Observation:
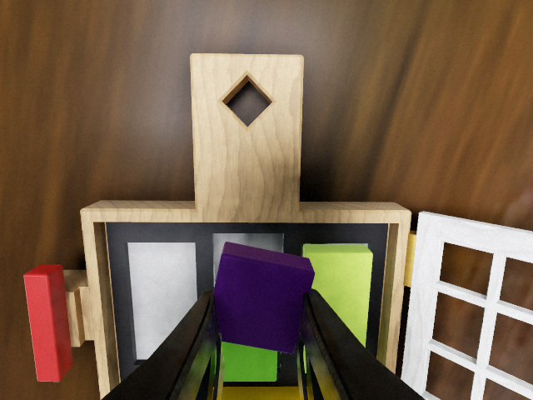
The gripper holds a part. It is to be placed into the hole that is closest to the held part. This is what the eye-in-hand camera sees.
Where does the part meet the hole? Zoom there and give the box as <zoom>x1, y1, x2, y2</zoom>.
<zoom>150, 150, 380, 380</zoom>
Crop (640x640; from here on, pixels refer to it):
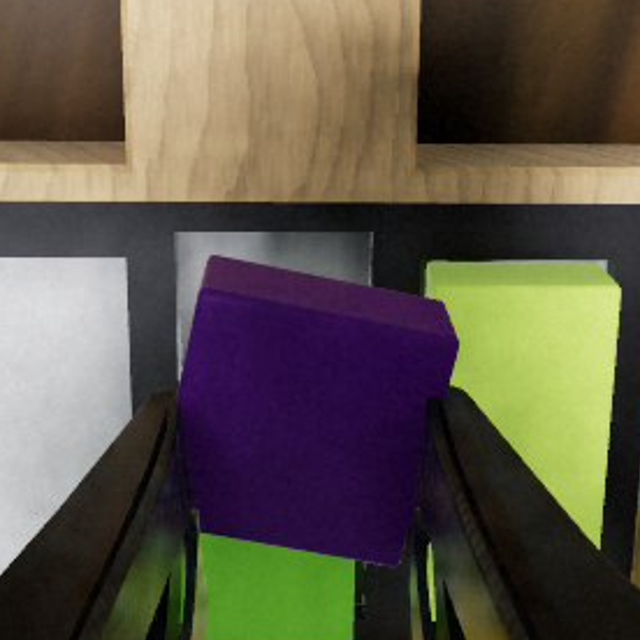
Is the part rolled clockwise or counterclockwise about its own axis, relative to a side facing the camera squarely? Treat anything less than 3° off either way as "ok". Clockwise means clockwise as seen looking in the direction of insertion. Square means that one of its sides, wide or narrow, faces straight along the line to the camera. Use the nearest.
clockwise
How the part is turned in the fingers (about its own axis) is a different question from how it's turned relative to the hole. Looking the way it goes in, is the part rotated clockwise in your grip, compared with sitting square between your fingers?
Yes
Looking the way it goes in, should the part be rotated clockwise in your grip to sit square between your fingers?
No
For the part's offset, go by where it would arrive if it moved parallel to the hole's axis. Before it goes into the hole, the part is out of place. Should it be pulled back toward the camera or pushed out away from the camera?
Pushed out
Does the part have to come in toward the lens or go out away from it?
out
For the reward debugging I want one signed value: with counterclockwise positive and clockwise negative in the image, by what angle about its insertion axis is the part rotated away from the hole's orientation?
-12°
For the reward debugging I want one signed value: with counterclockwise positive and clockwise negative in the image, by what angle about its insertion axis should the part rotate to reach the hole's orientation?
12°
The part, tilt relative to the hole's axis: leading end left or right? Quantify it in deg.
left, 1°
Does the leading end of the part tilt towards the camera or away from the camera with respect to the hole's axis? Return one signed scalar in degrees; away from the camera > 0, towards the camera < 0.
-1
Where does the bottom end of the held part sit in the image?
[302, 384]
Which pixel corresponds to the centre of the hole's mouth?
[273, 324]
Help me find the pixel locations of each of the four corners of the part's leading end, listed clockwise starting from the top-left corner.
[208, 251], [445, 299], [389, 508], [163, 467]
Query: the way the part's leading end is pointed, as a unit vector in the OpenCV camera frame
[-0.03, -0.22, 0.98]
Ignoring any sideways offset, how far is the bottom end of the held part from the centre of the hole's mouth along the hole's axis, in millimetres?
34.4 mm
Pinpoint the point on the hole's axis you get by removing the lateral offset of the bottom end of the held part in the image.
[262, 443]
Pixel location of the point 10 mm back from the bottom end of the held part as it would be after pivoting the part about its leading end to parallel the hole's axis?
[301, 429]
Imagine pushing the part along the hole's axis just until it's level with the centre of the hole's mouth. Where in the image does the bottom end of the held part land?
[304, 278]
